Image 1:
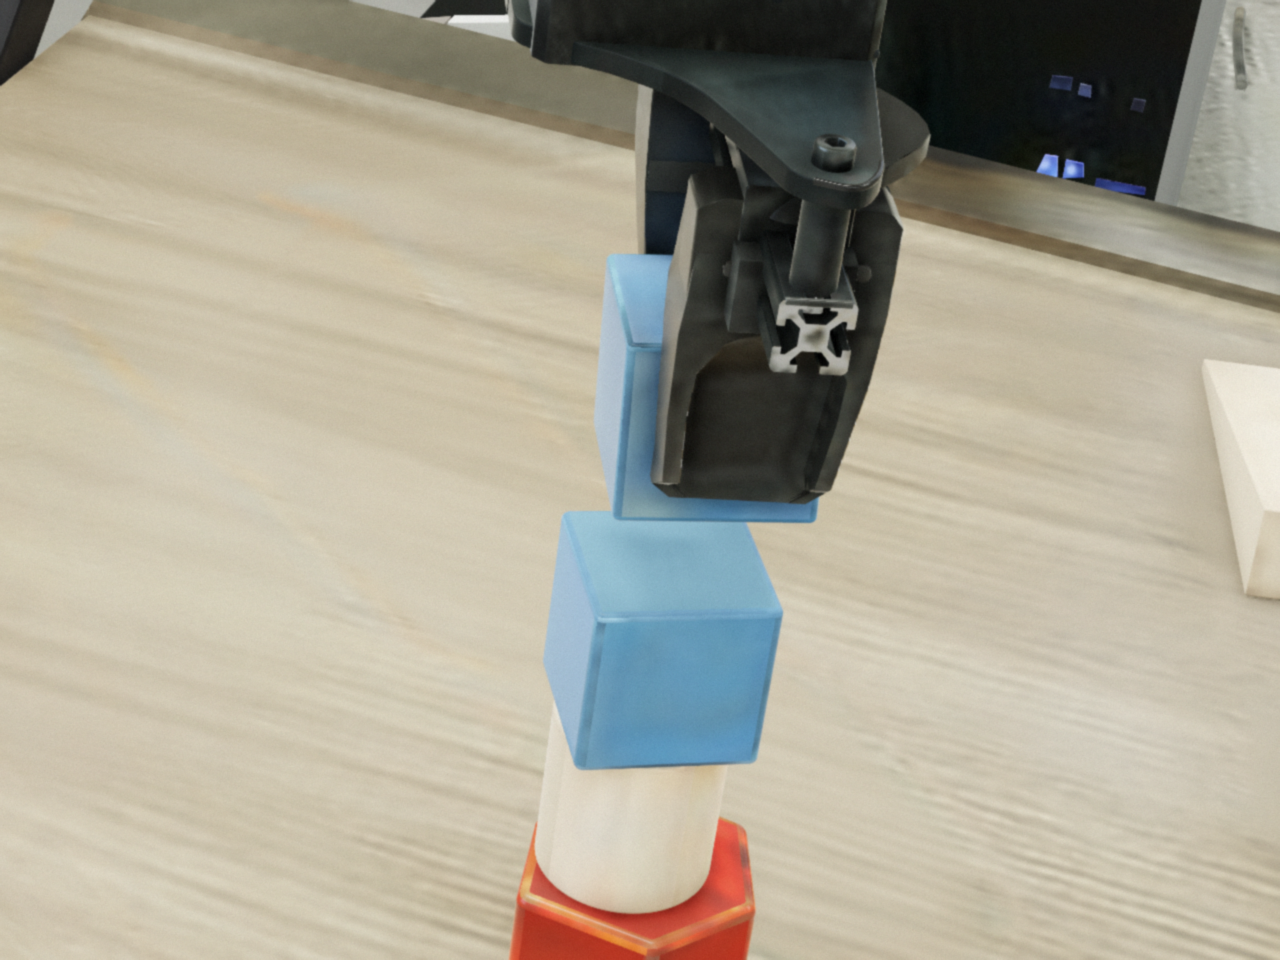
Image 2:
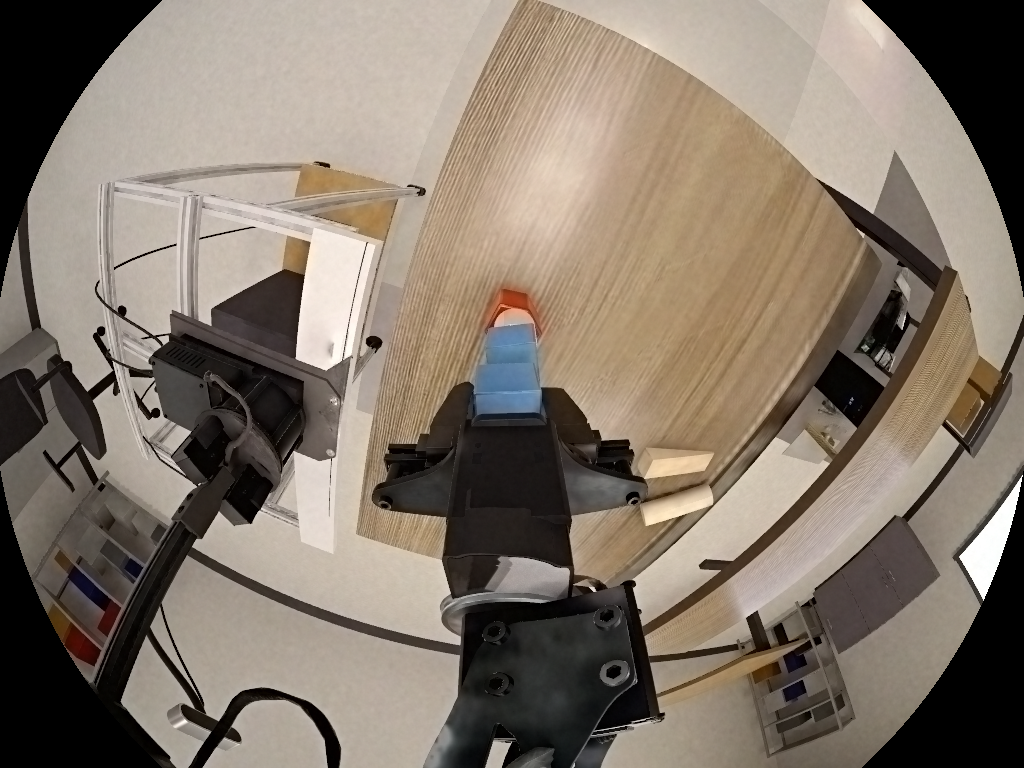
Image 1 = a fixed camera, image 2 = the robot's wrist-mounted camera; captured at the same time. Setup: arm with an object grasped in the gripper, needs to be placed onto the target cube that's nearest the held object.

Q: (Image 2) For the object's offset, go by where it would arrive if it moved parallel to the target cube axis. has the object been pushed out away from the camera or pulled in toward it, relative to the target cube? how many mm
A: pushed out away from the camera, 2 mm
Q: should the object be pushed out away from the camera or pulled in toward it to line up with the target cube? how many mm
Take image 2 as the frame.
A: pulled in toward the camera, 2 mm
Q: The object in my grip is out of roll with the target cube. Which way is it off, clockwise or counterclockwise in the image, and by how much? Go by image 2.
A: Clockwise, by 7°.
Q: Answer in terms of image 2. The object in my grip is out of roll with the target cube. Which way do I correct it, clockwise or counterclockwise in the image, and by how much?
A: Counterclockwise, by 7°.
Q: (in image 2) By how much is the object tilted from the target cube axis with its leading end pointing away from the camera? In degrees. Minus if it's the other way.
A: 2
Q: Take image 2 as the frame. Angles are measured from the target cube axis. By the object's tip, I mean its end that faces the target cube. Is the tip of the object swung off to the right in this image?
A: No.
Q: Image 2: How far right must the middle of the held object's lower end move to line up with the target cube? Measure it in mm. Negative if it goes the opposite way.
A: 4
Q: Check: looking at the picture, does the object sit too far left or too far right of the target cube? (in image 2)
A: Too far left
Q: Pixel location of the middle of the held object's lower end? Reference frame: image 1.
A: (702, 472)
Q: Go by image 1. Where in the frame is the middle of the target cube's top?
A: (671, 559)
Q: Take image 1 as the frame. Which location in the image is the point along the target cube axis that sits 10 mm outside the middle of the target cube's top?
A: (679, 505)
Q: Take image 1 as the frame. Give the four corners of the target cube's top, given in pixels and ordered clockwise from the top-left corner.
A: (559, 508), (742, 504), (787, 612), (596, 617)
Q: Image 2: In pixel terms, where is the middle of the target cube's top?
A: (513, 368)
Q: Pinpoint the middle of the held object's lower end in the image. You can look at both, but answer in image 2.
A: (506, 388)
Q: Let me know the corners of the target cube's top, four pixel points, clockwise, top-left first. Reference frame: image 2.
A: (484, 347), (536, 342), (541, 388), (492, 393)
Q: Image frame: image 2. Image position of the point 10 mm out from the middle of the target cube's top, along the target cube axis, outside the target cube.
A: (513, 377)
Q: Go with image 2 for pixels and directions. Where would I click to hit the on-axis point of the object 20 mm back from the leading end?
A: (508, 410)
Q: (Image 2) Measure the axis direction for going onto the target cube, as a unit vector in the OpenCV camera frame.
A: [0.01, -0.52, 0.86]
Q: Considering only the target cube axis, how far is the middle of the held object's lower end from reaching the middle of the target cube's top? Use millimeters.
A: 18 mm
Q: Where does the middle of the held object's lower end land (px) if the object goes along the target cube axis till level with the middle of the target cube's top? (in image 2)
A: (507, 371)
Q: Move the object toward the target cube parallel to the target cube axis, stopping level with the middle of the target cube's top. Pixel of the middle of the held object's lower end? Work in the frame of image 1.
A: (686, 573)
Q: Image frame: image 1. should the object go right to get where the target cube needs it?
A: no
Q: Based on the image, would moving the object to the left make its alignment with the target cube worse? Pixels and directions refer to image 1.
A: No
